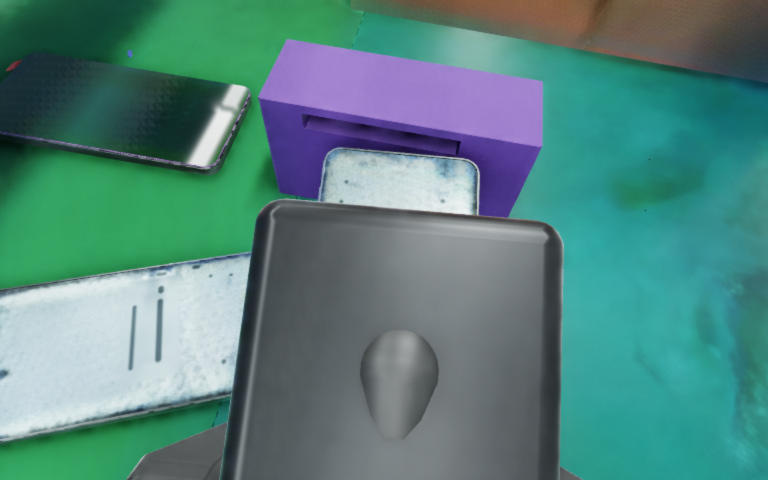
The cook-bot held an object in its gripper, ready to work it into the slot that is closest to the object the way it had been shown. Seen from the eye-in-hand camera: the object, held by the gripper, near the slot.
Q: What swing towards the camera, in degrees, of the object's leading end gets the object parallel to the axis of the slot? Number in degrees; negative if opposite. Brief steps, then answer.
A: If it were straight, the object would be seen about 47° from end-on
It's seen about 60° from end-on
Its rear end leans 60 - 47 = 13° farther from the camera, so its leading end points closer to the camera
=> -13
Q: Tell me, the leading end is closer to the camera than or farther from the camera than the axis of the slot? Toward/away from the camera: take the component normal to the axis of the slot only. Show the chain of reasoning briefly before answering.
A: Leading end at [402, 156], slot at [380, 134]
Gap along the axis ≈ 5.3 mm
Pushed straight in, it lands at [404, 148]
Its miss has a component of 7.3 px farther from the camera
Scale that way ≈ 1.41 px/mm
Offset = 7.3 / 1.41 = 5.2 mm
=> Farther
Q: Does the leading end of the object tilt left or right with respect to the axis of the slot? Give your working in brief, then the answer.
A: Leading end at [402, 156]
20 mm back along its center line: [399, 192]
If it were straight, that would be at [395, 186]
The difference has a component of 5.2 px right
At about 2.06 px/mm, that's 5.2 / 2.06 = 2.5 mm
Its rear end leans asin(2.5 / 20) = 7° that way, so its leading end points left
=> Left
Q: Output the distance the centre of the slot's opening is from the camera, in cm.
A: 23.8 cm
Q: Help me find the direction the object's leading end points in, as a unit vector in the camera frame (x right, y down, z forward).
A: [0.09, -0.94, 0.33]
